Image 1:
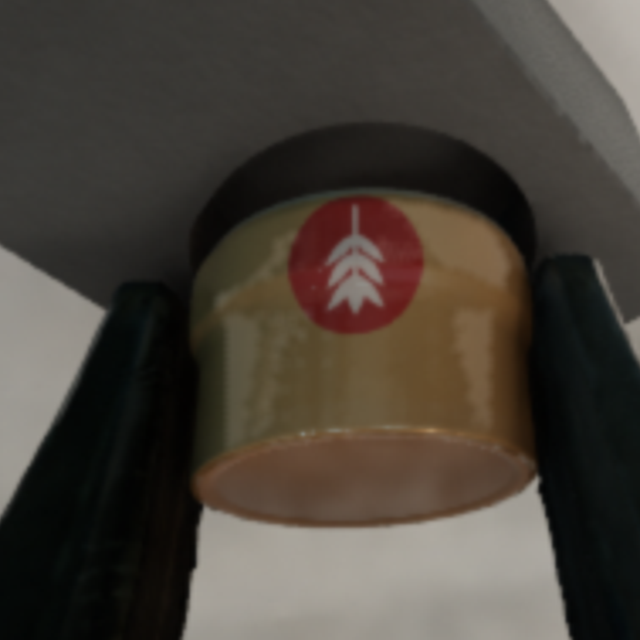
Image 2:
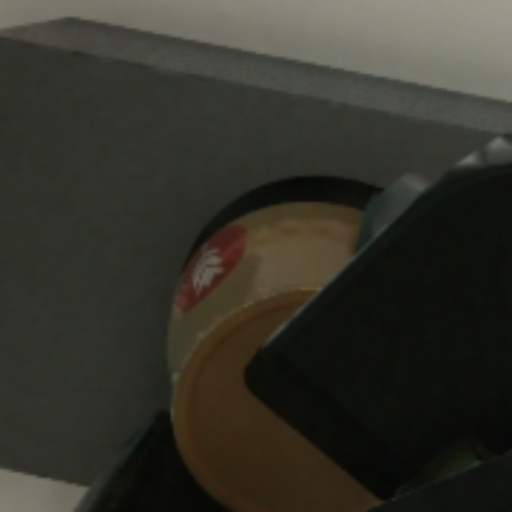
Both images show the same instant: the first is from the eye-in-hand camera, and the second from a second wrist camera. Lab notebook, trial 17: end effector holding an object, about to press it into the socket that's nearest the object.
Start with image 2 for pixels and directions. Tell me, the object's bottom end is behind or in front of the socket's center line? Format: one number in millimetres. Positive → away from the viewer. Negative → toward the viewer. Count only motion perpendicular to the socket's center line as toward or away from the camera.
-1
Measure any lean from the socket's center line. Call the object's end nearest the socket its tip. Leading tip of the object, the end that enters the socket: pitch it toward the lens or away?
Away
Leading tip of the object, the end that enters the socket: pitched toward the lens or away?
Toward the lens
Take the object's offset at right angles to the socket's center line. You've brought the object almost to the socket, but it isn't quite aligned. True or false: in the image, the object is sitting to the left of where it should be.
True
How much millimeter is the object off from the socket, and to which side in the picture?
2 mm to the left
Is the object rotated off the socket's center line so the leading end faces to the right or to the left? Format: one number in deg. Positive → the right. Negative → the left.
-10
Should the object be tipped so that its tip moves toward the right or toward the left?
Its tip should move toward the right.
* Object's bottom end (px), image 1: (363, 274)
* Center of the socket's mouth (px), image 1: (366, 256)
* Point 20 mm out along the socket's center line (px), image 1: (370, 422)
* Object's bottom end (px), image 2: (310, 329)
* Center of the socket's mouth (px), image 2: (324, 327)
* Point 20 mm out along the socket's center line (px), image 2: (307, 380)
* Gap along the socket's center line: 4 mm
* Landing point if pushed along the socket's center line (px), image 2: (314, 320)
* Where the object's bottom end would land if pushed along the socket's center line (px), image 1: (363, 247)
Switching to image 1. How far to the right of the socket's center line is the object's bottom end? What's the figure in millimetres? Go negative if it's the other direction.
0
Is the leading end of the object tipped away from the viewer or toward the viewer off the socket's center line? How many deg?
Toward, 12°
